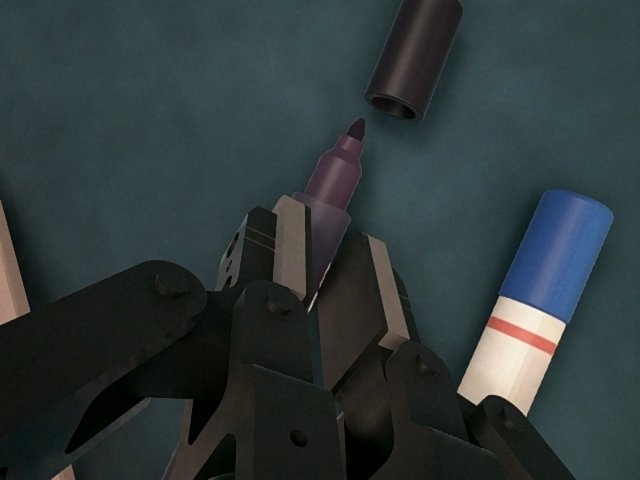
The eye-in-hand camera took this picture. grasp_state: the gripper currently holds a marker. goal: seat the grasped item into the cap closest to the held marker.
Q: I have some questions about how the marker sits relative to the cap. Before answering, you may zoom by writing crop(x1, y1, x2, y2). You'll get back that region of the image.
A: crop(250, 0, 490, 240)
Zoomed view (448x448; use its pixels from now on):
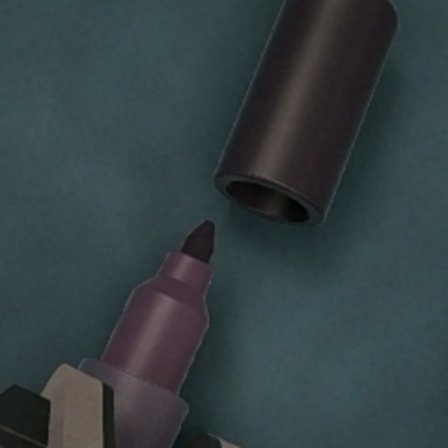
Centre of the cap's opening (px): (267, 202)
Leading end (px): (210, 221)
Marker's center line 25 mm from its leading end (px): (137, 379)
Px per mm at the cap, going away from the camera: 2.1
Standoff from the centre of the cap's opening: 7 mm
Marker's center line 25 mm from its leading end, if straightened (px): (146, 383)
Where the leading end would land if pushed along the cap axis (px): (227, 177)

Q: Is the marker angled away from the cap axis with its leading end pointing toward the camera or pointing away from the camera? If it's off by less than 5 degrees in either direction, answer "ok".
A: ok

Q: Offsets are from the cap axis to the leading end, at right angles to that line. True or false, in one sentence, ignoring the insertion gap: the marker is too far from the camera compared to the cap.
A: False, it is not too far from the camera.

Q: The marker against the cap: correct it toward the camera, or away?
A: away

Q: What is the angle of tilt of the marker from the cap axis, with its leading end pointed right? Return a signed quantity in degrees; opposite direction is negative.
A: 3

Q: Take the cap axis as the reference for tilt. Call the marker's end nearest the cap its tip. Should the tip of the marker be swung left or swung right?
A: It should be swung left.
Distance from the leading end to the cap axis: 8 mm
